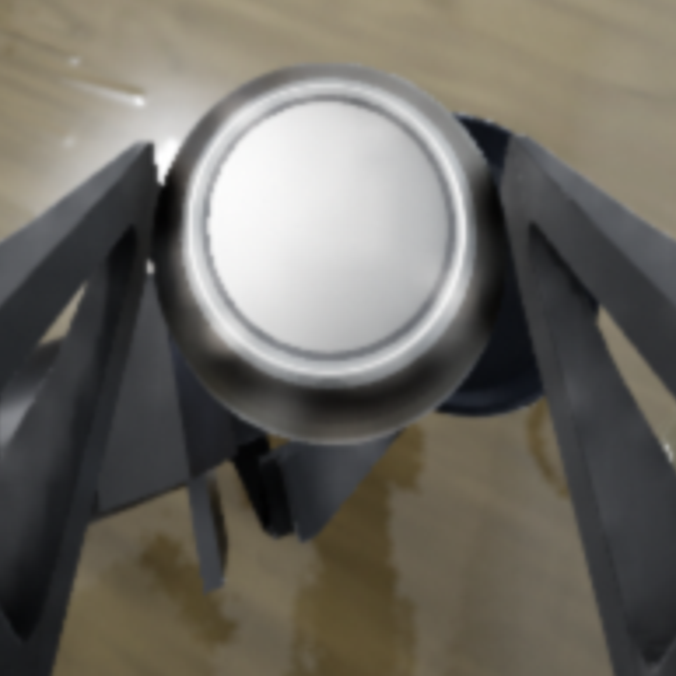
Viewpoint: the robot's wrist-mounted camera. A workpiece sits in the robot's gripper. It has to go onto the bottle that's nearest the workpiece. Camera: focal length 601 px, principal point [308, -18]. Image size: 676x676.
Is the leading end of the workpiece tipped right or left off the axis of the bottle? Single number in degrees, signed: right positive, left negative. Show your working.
Leading end at [327, 228]
10 mm back along its center line: [327, 216]
If it were straight, that would be at [326, 217]
The difference has a component of 1.3 px right
At about 5.77 px/mm, that's 1.3 / 5.77 = 0.2 mm
Its back end leans asin(0.2 / 10) = 1° that way, so its leading end points left
So: -1
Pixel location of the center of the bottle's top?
[454, 244]
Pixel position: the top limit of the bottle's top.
[437, 109]
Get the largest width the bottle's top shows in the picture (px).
317 px
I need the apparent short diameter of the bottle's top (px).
275 px
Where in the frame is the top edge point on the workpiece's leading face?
[325, 72]
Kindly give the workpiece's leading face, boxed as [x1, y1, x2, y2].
[156, 73, 503, 442]
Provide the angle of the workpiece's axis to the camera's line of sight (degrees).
12°
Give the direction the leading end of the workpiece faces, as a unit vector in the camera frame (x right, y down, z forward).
[0.04, 0.56, 0.83]
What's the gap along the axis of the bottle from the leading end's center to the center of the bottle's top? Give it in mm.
Hard to tell when looking along the axis: about 7 to 22 mm. A look from the side would settle it.
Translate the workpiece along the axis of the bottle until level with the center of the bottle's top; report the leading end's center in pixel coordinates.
[330, 246]
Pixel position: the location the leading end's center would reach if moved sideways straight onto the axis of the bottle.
[469, 227]
